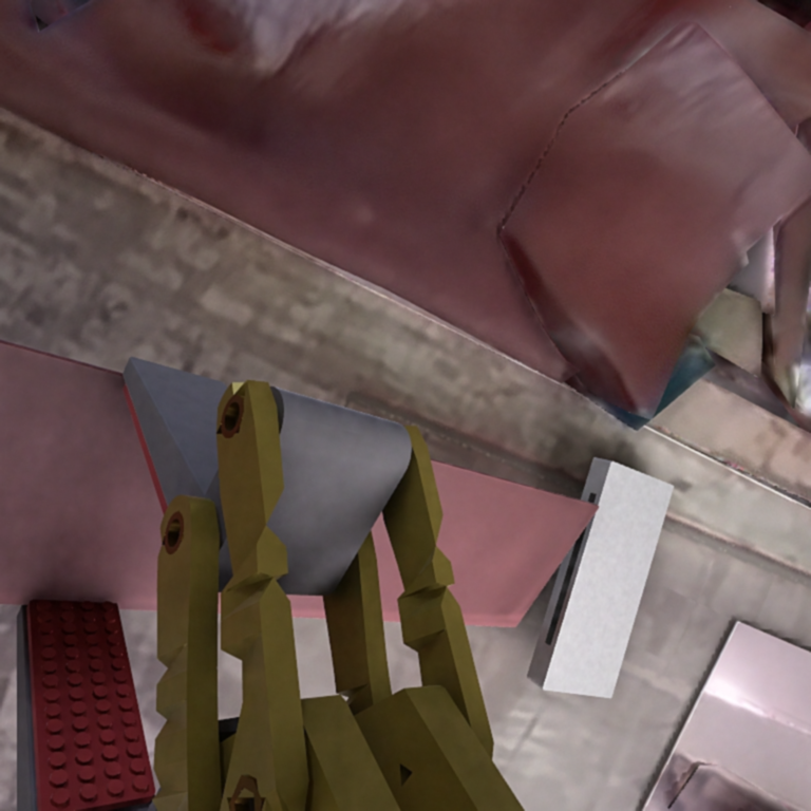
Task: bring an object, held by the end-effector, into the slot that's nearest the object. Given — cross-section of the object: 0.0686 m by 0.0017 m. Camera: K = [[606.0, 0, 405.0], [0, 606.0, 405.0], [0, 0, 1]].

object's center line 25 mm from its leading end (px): (520, 562)
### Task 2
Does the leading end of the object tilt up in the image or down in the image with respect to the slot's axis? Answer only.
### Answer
up
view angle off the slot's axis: 44°
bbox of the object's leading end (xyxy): [514, 505, 600, 627]
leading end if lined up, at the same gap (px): (556, 564)
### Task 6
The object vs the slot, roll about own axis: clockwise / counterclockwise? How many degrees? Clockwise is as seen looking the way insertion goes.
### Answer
22° clockwise
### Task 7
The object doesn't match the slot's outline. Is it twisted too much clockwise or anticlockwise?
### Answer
clockwise
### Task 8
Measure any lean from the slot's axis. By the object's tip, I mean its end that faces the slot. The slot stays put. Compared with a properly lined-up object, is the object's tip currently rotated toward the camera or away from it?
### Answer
The tip is rotated 10° away from the camera.
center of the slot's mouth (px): (570, 567)
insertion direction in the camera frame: [0.83, 0.31, 0.47]
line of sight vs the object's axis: 35°
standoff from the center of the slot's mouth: 9 mm
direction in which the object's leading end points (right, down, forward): [0.74, 0.25, 0.62]
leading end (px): (556, 567)
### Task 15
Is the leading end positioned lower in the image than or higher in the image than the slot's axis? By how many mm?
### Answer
2 mm lower
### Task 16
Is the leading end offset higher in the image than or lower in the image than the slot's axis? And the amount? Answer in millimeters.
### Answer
2 mm lower
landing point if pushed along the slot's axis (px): (570, 571)
